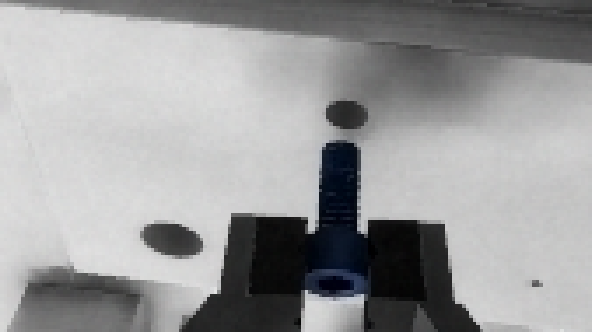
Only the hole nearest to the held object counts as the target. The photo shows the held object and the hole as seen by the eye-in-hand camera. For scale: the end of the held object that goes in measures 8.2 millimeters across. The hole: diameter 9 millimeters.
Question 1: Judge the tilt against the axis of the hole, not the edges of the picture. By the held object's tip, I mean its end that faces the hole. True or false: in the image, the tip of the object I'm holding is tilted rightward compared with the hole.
False

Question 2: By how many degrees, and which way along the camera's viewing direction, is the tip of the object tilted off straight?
4.3° toward the camera

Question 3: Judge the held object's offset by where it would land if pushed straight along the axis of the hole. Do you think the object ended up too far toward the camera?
No
